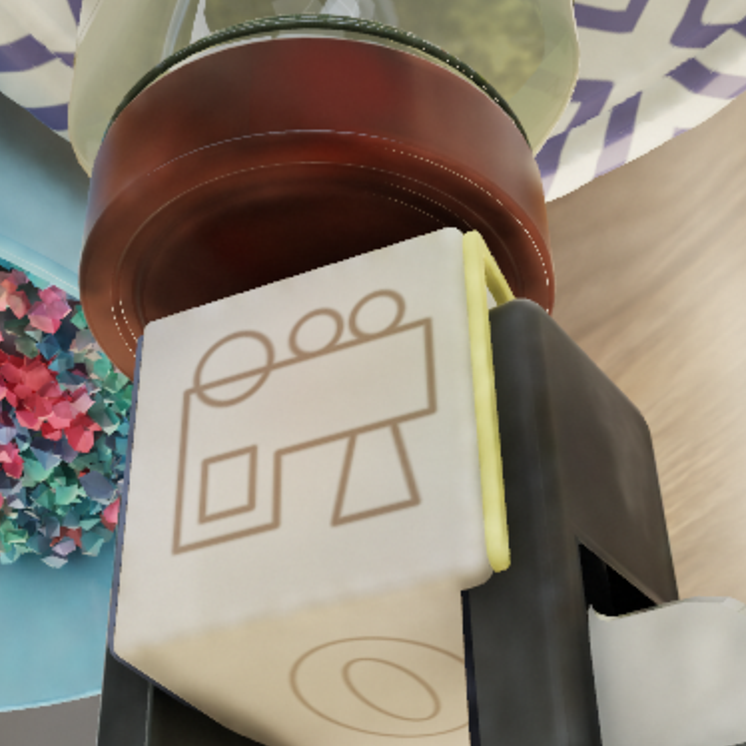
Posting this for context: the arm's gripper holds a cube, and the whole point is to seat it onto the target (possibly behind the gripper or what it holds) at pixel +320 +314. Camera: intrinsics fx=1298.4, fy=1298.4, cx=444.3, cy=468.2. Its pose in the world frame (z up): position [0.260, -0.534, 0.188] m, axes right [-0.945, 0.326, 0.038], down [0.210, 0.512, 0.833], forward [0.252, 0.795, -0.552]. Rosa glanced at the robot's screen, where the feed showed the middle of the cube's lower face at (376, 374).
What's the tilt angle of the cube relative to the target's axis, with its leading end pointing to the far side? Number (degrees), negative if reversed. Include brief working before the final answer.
Leading end at (376, 374)
20 mm back along its center line: (381, 575)
If it were straight, that would be at (378, 575)
The difference has a component of 0.5 px to the far side
At about 6.13 px/mm, that's 0.5 / 6.13 = 0.1 mm
Its tail end leans asin(0.1 / 20) = 0° that way
=> 0
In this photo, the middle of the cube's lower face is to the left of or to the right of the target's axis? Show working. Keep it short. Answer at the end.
Leading end at (376, 374), target at (320, 314)
Gap along the axis ≈ 8.9 mm
Pushed straight on, it lands at (375, 297)
Its miss has a component of 54.4 px right
Scale that way ≈ 10.9 px/mm
Offset = 54.4 / 10.9 = 5.0 mm
=> right
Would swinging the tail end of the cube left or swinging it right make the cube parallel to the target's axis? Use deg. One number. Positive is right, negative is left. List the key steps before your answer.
Leading end at (376, 374)
20 mm back along its center line: (381, 575)
If it were straight, that would be at (378, 575)
The difference has a component of 3.1 px right
At about 12.64 px/mm, that's 3.1 / 12.64 = 0.2 mm
Its tail end leans asin(0.2 / 20) = 1° that way, so its leading end points left
=> -1
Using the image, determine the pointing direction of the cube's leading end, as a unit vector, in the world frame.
[0.01, -0.01, -1.00]
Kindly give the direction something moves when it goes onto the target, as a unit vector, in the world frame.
[0.00, 0.00, -1.00]
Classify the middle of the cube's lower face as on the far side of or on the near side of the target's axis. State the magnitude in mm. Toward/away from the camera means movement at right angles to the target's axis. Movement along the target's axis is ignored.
2.4 mm to the near side
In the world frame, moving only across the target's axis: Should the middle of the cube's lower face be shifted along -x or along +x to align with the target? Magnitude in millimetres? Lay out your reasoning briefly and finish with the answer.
Move right ≈ -5.0 mm, along [-0.92, 0.39, 0.00]
Move to the far side ≈ 2.4 mm, along [0.39, 0.92, 0.00]
x: -5.0 × -0.92 + 2.4 × 0.39 = 5.5 mm
=> 5.5 mm +x
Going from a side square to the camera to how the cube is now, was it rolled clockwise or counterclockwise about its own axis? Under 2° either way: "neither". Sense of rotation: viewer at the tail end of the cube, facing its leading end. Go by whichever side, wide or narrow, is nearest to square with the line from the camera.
counterclockwise
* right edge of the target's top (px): (555, 317)
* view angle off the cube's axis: 53°
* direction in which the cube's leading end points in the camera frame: [-0.05, -0.84, 0.55]
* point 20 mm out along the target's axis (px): (317, 496)
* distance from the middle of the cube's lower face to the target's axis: 5.5 mm
